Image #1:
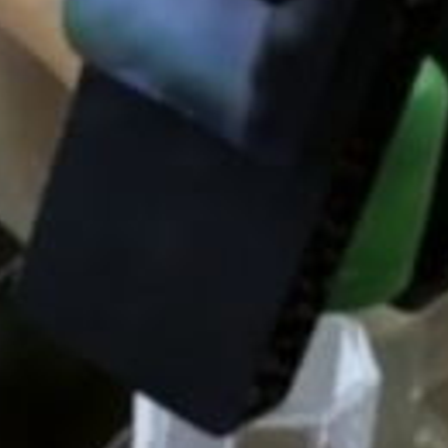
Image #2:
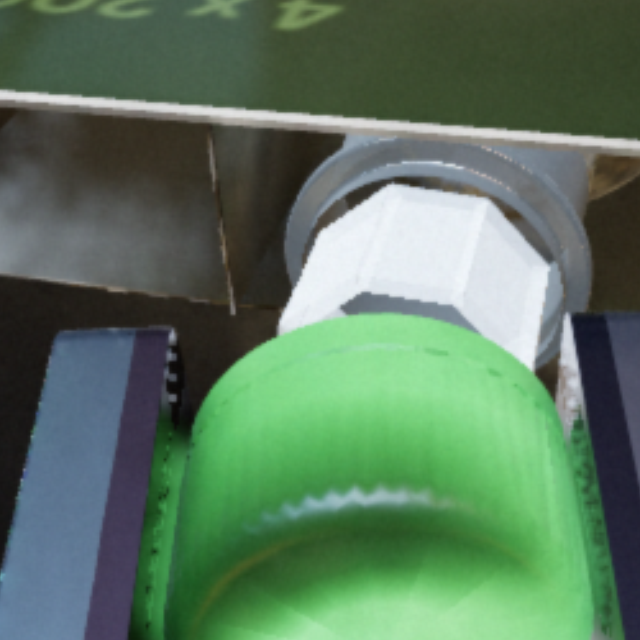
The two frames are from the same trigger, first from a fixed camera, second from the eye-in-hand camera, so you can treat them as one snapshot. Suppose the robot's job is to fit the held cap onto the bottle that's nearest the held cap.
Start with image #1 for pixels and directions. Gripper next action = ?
Swing the held cap's back end 5.5° to the left and 11.4° toward the viewer, pivoting on its leading end. Shift the held cap 1.2 mm to the right and 1.2 mm toward the viewer. Then slide it straight on.
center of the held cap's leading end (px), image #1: (255, 245)
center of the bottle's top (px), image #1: (258, 354)
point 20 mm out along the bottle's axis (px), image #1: (279, 152)
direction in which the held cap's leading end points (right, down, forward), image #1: [-0.15, 0.85, 0.50]
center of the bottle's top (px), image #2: (402, 385)
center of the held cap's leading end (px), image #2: (379, 461)
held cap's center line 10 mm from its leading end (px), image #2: (381, 570)
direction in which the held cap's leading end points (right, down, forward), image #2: [-0.09, -0.58, 0.81]
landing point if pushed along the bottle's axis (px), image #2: (408, 370)
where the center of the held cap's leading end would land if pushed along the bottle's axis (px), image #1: (245, 344)
